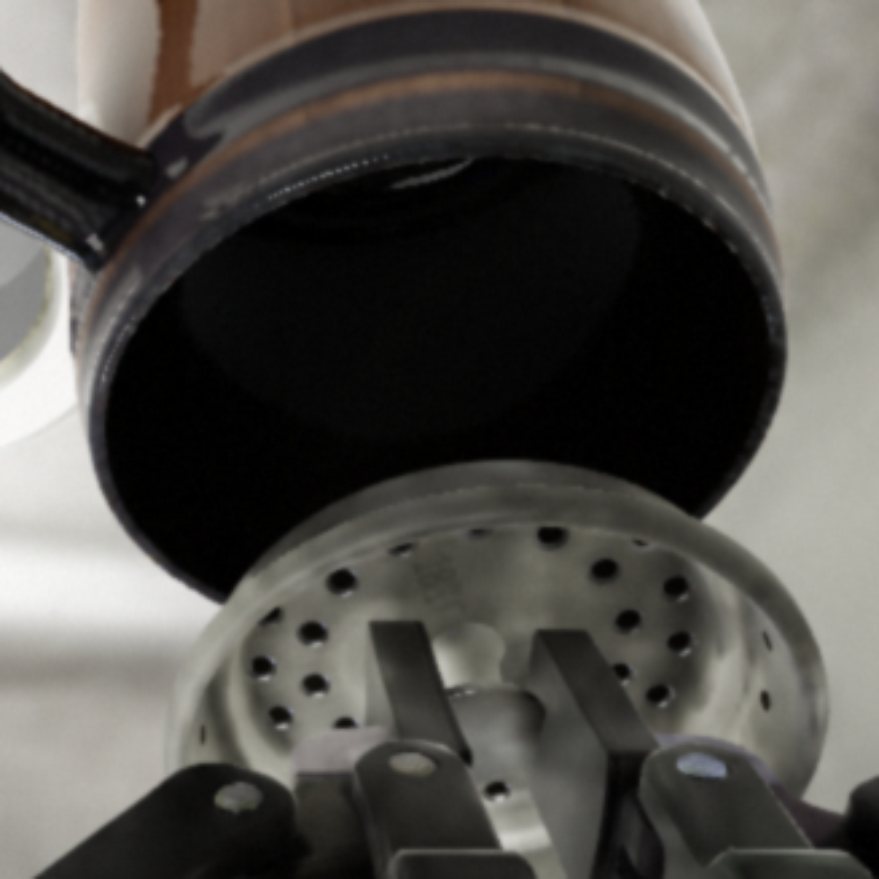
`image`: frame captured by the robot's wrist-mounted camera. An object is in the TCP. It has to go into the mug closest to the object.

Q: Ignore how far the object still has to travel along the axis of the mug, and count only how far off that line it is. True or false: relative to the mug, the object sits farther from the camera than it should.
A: True
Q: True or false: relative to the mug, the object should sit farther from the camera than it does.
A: False
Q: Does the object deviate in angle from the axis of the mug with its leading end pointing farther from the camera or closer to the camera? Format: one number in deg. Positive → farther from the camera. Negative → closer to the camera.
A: 16
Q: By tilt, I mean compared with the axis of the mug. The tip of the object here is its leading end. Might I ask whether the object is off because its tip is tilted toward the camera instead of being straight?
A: No
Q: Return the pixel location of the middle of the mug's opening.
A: (434, 446)
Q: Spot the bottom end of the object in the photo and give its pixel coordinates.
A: (467, 650)
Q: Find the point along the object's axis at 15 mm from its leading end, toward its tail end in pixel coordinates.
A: (480, 726)
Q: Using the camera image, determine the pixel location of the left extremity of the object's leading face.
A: (247, 686)
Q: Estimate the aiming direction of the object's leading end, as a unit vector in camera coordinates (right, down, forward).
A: [0.01, -0.68, 0.73]
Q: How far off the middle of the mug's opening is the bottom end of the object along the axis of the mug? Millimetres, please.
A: 10 mm
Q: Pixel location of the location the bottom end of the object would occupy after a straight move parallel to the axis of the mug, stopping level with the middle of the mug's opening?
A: (458, 590)
